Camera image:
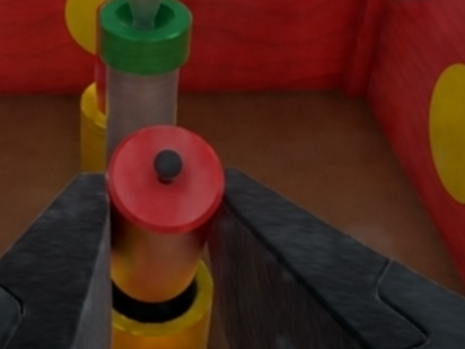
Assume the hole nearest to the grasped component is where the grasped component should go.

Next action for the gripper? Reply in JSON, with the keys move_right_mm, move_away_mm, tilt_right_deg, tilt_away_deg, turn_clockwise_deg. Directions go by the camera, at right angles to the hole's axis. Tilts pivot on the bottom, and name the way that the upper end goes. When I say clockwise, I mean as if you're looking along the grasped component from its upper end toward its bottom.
{"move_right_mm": 0.0, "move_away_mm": 0.6, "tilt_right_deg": -2, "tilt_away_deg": 26, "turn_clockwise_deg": 0}
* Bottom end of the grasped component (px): (151, 256)
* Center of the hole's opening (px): (149, 282)
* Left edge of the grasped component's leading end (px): (105, 252)
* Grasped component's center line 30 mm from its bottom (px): (164, 181)
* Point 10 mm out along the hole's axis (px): (152, 237)
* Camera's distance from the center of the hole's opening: 13.4 cm
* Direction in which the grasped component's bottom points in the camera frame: [0.01, 0.53, 0.85]
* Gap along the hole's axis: 6.4 mm
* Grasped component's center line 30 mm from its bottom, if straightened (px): (160, 98)
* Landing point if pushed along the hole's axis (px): (149, 285)
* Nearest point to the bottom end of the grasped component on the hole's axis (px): (151, 253)
